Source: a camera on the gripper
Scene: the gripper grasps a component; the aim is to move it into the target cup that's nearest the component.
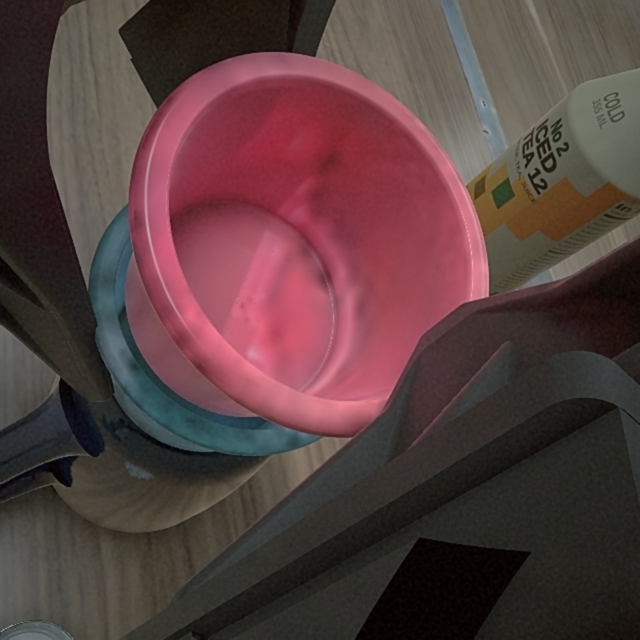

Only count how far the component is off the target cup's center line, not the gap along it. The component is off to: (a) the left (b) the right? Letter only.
a
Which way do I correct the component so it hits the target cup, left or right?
right
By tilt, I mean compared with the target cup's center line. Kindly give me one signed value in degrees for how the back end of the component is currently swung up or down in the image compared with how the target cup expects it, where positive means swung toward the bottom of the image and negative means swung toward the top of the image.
+5.9°
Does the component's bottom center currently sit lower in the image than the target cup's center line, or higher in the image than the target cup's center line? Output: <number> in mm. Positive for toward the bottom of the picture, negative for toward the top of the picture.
4.8
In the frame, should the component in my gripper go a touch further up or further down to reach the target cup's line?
up
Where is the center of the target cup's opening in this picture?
[250, 300]
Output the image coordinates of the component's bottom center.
[238, 304]
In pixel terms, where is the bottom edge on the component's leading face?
[228, 416]
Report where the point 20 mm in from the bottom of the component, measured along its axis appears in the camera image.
[275, 277]
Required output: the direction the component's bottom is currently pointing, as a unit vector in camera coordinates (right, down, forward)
[-0.48, 0.26, 0.84]
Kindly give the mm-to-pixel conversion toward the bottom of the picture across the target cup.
3.6
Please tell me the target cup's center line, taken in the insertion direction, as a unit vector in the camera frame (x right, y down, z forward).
[-0.42, 0.37, 0.83]
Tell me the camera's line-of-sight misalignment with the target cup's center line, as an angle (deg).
30.7
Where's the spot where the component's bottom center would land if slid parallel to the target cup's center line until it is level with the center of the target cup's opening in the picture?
[230, 314]
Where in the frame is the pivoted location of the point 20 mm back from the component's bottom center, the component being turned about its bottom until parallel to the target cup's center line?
[268, 266]
